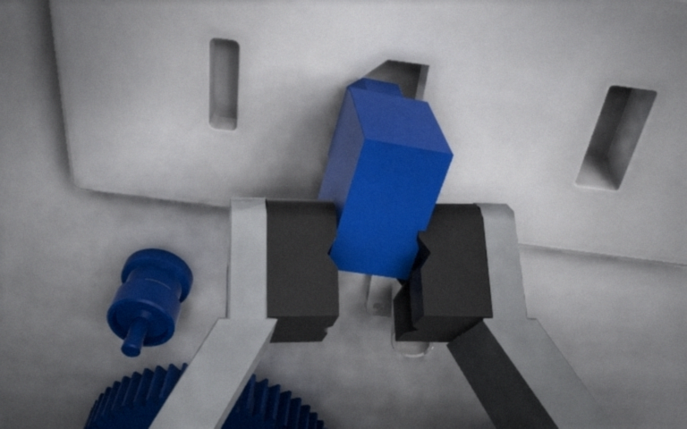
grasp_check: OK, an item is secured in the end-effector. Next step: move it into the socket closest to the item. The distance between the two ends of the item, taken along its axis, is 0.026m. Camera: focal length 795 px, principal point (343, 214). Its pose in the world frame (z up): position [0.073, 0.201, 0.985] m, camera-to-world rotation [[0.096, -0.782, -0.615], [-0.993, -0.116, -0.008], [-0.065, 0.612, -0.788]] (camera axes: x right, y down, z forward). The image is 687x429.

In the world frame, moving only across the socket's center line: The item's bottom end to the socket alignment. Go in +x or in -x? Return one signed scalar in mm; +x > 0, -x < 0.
1.8
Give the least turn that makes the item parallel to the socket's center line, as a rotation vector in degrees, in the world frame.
[-10, -6, 0]
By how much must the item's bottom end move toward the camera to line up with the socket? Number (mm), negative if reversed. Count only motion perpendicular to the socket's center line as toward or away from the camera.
1.5
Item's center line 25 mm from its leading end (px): (385, 208)
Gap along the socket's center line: 2.1 mm
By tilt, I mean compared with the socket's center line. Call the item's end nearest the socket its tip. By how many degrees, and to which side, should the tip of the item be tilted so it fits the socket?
10° to the right
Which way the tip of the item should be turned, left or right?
It should be turned to the right.
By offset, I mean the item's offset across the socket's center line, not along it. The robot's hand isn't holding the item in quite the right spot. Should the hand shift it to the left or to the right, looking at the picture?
It should shift it to the right.
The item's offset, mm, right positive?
-4.3 mm
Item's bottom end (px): (360, 125)
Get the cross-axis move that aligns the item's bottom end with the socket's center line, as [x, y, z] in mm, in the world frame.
[1.8, -4.2, 0.0]
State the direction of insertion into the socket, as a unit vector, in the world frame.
[0.00, 0.00, -1.00]
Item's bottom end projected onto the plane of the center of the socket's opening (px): (361, 119)
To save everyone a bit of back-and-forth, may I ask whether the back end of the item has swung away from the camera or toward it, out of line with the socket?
Toward
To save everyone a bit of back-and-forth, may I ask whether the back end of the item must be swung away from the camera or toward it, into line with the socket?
Away
